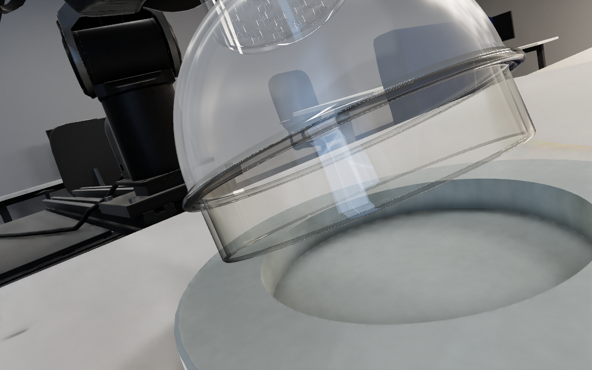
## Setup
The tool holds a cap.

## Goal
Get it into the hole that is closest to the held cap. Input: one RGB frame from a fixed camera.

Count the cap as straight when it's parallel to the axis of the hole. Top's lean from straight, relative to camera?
12° away from the camera.
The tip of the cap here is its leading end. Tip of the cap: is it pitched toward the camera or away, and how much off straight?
Toward, 12°
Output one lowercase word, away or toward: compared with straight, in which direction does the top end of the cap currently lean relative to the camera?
away
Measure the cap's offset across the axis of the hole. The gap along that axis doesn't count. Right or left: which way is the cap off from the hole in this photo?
It's off to the left.
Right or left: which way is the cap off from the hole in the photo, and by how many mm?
Left, 8.6 mm
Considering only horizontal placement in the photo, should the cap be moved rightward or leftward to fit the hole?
It should be moved rightward.
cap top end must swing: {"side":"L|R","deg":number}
{"side":"R","deg":10}
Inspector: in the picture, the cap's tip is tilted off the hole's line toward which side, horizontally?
Right
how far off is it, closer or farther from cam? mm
closer, 5.8 mm
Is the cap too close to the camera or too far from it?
Too close
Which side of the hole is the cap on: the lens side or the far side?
the lens side
